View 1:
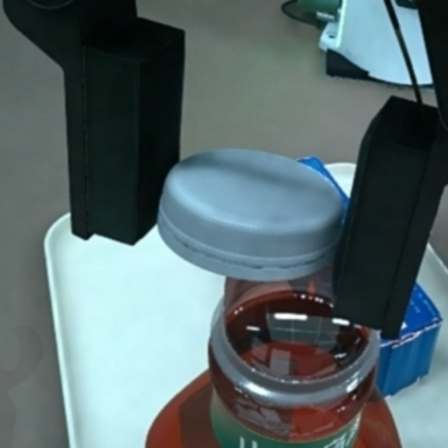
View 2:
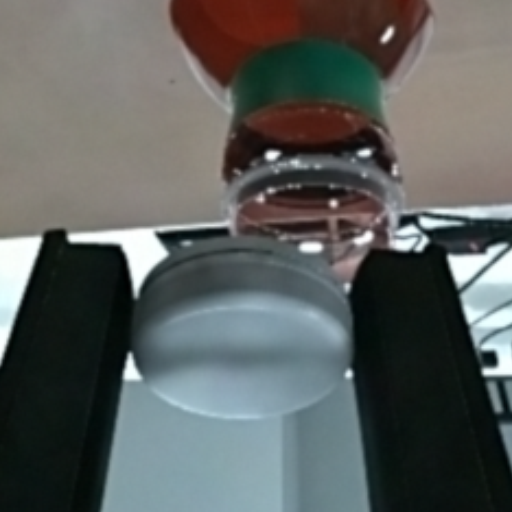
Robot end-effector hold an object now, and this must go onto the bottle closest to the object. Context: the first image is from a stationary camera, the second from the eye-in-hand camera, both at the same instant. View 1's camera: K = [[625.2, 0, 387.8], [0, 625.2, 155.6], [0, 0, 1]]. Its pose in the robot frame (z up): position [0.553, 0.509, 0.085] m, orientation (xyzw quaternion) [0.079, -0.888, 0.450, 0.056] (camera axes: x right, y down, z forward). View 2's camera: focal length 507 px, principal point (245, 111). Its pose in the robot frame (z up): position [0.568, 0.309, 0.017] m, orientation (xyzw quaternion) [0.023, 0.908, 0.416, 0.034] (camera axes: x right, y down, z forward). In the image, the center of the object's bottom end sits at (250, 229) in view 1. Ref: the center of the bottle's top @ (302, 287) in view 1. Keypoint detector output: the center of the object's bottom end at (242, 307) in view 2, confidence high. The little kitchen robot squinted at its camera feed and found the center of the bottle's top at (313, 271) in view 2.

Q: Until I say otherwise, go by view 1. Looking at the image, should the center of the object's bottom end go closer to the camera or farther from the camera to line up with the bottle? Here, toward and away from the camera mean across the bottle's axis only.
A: closer
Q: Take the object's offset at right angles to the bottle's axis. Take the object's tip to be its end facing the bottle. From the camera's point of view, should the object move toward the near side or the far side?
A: Toward the near side.
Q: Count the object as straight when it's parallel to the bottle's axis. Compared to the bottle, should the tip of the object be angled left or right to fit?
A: Right.
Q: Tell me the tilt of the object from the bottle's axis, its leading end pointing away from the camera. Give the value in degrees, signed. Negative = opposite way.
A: -15
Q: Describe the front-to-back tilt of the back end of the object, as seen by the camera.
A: Leaning away from the camera
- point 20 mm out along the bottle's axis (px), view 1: (311, 224)
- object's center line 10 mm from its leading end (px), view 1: (258, 190)
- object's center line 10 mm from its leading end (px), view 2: (242, 357)
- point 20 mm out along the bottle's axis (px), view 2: (317, 376)
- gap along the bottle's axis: 9.6 mm
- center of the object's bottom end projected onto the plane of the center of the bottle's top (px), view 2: (244, 259)
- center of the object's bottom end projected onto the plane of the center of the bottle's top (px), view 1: (248, 259)
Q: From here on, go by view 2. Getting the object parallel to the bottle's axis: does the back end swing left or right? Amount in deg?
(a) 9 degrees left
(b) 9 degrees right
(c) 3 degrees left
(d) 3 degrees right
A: c
